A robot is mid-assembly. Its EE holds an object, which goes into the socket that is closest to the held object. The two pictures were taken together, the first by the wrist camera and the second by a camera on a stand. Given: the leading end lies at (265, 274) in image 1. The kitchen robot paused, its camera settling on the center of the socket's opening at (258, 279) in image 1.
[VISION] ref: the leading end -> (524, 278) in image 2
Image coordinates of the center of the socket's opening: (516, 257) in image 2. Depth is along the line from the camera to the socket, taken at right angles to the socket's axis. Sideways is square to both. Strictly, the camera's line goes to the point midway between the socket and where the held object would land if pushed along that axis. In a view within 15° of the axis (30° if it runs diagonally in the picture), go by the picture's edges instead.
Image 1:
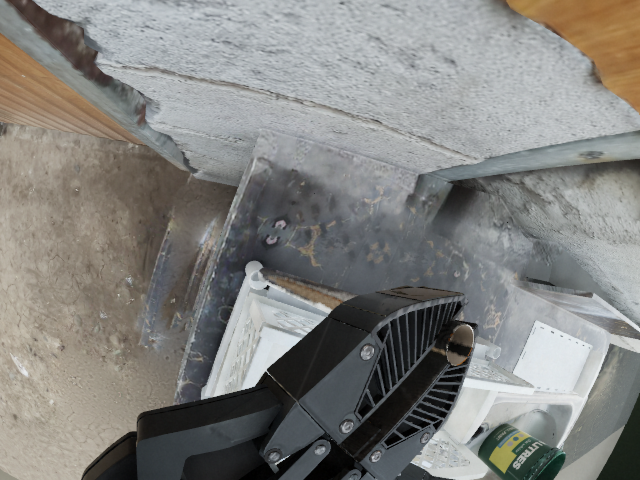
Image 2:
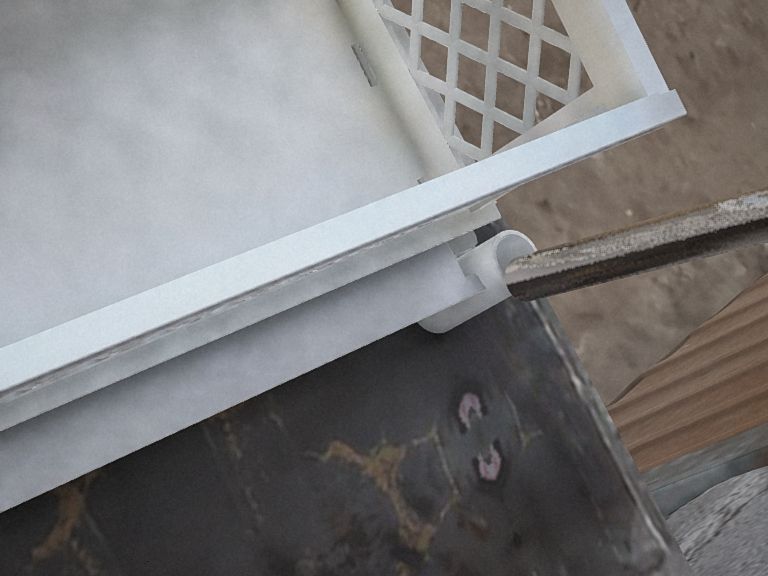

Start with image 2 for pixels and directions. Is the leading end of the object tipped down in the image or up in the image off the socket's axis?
Up
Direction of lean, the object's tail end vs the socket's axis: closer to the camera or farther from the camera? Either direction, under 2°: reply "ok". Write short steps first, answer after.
If it were straight, the object would be seen about 41° from end-on
It's seen about 34° from end-on
Its tail end leans 41 - 34 = 7° closer to the camera, so its leading end points farther from the camera
=> Closer
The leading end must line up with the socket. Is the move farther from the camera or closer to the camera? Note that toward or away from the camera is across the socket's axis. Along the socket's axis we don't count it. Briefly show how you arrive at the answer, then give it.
Image 2: leading end at (524, 278), socket at (516, 257)
Image 1: leading end at (265, 274), socket at (258, 279)
Let g be the gap along the axis, d the offset away from image 2's camera, and s the offset downward in image 2
s ≈ 7.4 mm
In image 2 it looks -1.2 mm out along the axis: 0.65 g + 0.76 d - 0.01 s = -1.2
In image 1 it looks -1.9 mm out along the axis: 0.25 g - 0.62 d - 0.74 s = -1.9
Solving: g = 3.4 mm, d = -4.4 mm
=> Farther
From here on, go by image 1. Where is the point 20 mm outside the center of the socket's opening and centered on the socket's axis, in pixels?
(260, 284)
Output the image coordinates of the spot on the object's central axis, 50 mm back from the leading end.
(282, 281)
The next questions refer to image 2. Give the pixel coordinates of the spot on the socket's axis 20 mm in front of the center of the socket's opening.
(551, 237)
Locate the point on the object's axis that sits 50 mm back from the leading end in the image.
(610, 255)
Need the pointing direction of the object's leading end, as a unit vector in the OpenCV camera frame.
[-0.48, 0.14, 0.86]
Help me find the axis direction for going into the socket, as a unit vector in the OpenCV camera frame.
[-0.52, 0.32, 0.79]
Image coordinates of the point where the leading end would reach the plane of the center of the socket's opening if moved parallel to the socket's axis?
(518, 281)
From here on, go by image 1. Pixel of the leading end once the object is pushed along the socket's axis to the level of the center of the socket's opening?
(265, 274)
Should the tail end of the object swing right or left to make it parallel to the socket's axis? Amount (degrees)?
Left, 10°
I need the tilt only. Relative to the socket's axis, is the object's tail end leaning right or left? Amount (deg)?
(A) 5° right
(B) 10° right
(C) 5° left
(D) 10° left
B
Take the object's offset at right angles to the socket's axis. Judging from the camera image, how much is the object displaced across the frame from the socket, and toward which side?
6.6 mm toward the right
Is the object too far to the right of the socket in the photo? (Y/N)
Y
